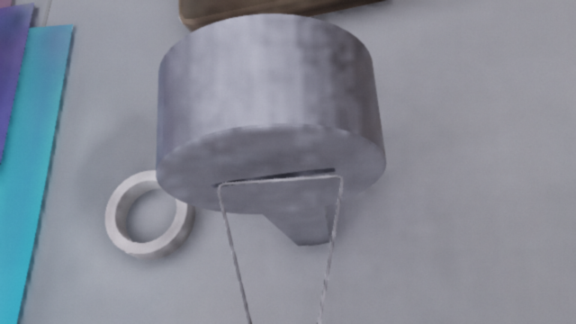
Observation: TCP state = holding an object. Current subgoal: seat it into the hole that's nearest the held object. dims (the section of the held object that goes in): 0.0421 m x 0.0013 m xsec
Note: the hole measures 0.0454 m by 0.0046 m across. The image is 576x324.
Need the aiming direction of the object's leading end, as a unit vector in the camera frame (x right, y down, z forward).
[-0.05, -0.91, 0.41]
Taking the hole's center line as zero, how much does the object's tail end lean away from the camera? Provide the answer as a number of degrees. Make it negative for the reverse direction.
-1
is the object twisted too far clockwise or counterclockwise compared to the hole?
clockwise
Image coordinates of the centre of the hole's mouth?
(272, 177)
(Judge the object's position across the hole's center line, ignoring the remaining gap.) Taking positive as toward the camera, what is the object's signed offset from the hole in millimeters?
+13 mm
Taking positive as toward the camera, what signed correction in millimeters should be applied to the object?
-13 mm
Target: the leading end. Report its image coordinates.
(280, 178)
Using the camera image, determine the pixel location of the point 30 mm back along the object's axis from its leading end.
(284, 266)
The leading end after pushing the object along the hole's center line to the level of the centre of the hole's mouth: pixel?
(279, 162)
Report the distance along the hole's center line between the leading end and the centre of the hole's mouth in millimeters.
6 mm
